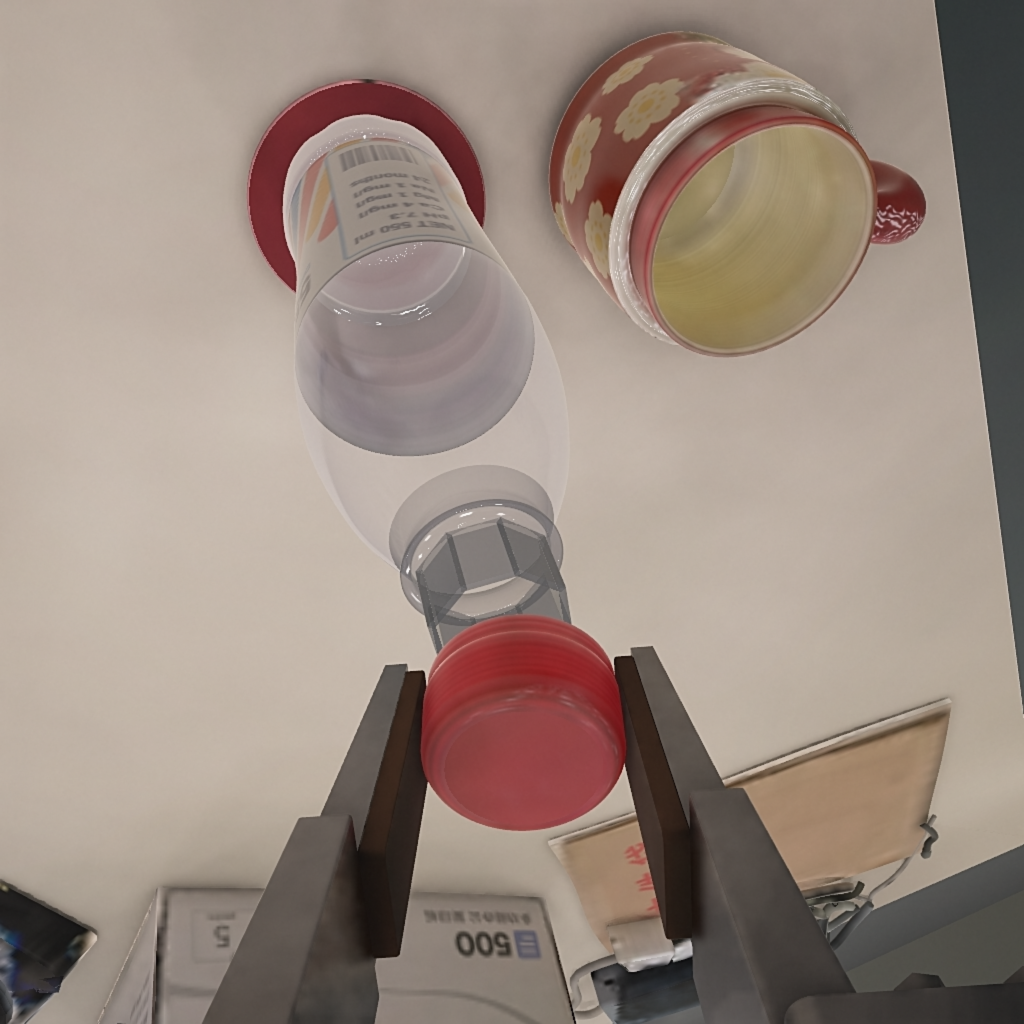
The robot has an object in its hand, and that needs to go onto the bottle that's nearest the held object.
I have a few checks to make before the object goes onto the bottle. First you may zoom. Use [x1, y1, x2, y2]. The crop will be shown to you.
[360, 590, 660, 890]
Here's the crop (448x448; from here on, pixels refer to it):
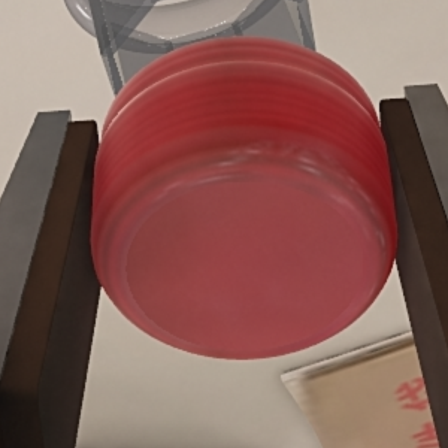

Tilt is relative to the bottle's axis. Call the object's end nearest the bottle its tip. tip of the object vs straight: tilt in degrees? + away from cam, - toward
+13°

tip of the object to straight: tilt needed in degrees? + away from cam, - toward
-13°

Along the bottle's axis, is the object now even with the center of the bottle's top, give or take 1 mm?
no

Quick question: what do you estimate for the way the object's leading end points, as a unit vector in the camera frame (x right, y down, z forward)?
[-0.01, -0.49, 0.87]

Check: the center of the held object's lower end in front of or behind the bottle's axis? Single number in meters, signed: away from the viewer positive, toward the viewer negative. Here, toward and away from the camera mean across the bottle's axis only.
0.0028

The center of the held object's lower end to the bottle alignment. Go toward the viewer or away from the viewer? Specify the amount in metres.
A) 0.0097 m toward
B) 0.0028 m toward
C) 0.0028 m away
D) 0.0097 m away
B

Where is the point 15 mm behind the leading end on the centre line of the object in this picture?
[244, 245]

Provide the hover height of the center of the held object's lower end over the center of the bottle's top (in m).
0.0121 m

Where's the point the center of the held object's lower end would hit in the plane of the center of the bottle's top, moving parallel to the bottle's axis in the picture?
[216, 68]

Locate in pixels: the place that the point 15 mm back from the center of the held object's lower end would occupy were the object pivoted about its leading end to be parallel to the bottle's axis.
[276, 258]

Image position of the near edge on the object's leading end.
[212, 35]

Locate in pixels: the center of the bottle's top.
[212, 53]

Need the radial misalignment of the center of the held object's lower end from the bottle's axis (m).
0.0028 m
